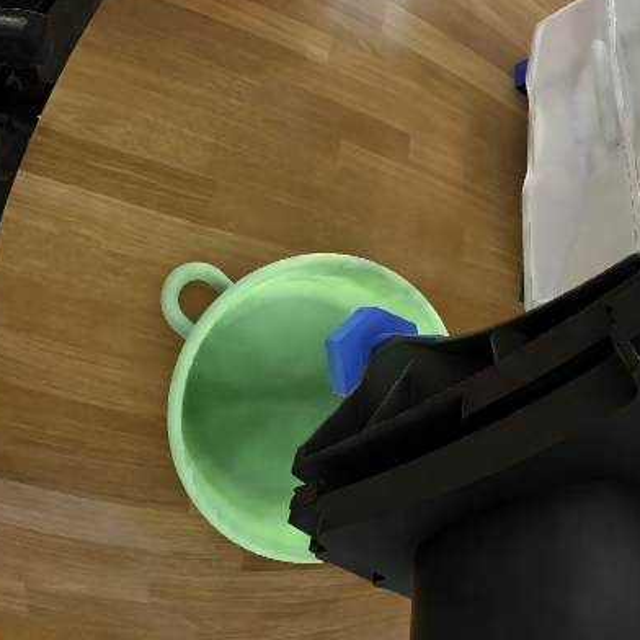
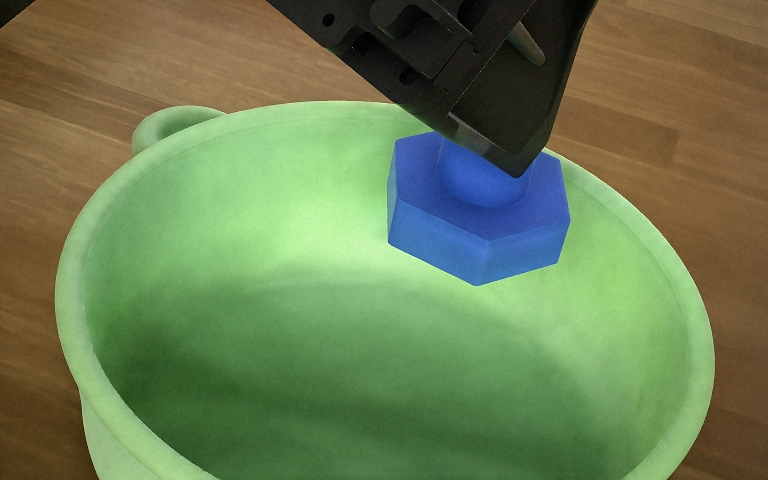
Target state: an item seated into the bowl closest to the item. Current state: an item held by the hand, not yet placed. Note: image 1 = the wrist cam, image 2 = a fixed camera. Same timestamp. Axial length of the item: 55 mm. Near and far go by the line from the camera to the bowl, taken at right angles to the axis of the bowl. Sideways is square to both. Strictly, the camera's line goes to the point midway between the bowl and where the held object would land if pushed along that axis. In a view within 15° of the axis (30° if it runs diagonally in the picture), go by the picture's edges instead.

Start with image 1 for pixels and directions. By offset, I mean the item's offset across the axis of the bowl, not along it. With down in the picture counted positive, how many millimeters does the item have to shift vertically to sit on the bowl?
32 mm

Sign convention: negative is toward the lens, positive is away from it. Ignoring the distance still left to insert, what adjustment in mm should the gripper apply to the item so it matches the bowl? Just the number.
-7

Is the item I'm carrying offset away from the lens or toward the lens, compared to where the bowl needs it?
It's offset away from the lens.

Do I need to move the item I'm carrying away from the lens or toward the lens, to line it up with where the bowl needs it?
I need to move it toward the lens.
